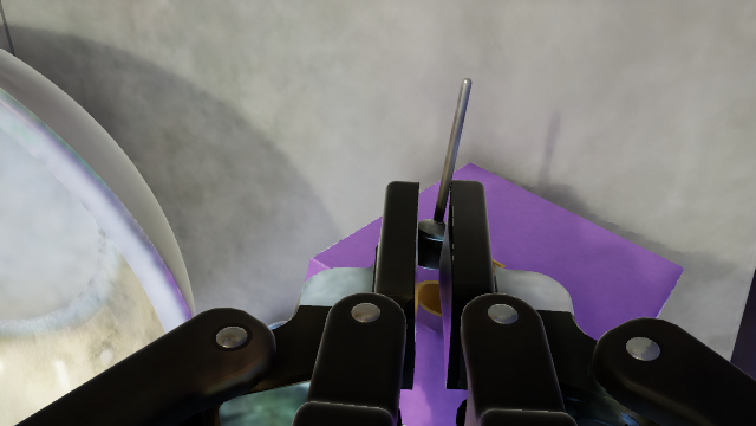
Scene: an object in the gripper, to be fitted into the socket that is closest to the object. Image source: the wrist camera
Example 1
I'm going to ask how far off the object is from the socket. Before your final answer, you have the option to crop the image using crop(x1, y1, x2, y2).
crop(240, 70, 520, 350)
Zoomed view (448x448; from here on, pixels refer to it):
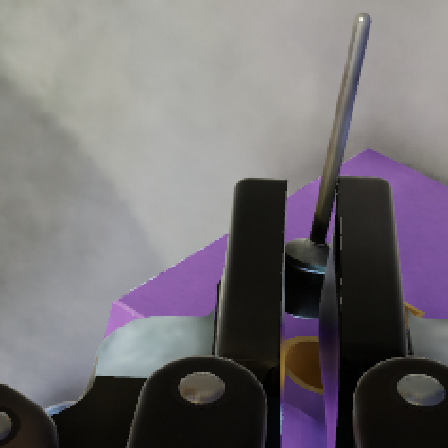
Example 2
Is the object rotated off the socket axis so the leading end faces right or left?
right
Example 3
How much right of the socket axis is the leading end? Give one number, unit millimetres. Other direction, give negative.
-4.8
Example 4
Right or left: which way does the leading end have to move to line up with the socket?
right
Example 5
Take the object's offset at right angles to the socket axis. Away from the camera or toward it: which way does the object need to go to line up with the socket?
away
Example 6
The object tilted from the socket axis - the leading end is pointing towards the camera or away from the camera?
towards
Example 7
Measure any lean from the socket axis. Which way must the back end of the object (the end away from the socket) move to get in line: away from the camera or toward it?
Toward it
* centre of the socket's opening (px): (322, 365)
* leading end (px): (303, 308)
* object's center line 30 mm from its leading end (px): (350, 81)
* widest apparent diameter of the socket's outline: 78 px
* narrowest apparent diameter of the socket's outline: 44 px
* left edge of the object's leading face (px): (276, 301)
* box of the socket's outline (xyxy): [285, 341, 360, 391]
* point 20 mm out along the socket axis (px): (365, 242)
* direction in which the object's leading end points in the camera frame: [-0.16, 0.92, 0.36]
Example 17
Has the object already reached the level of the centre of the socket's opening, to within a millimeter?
no
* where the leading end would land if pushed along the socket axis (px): (282, 371)
